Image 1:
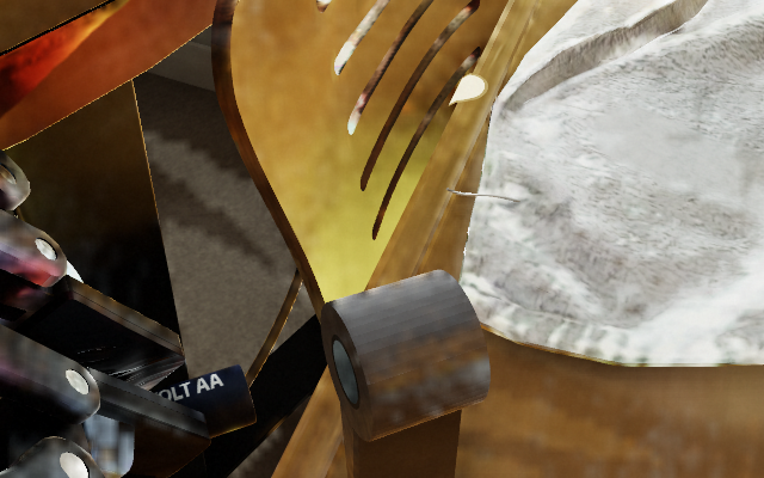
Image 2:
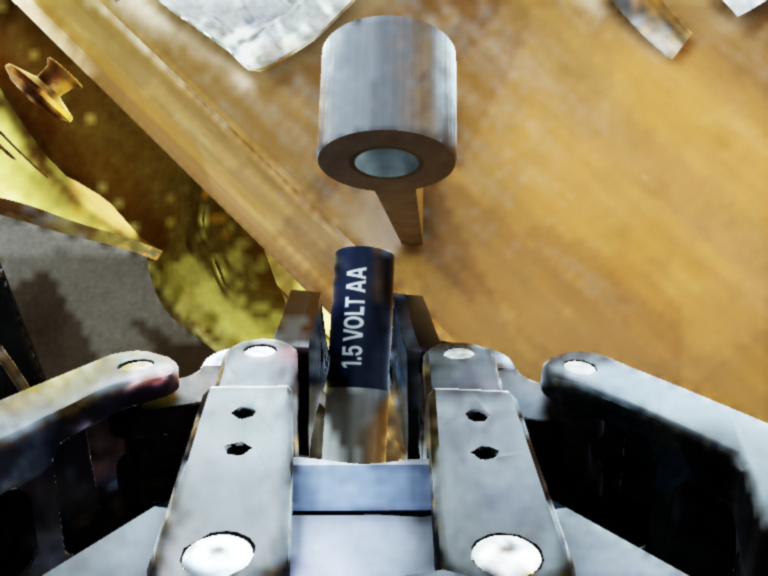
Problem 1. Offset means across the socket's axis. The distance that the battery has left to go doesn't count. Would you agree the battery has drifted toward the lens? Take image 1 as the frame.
No

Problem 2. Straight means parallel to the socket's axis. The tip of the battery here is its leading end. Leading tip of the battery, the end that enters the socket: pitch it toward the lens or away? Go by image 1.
Away

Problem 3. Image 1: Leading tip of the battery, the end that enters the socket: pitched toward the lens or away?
Toward the lens

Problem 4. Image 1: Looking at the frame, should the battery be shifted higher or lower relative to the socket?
Lower

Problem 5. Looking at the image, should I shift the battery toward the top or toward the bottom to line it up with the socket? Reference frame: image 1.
Shift it toward the bottom of the image.

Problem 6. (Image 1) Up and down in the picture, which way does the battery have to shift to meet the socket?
Down
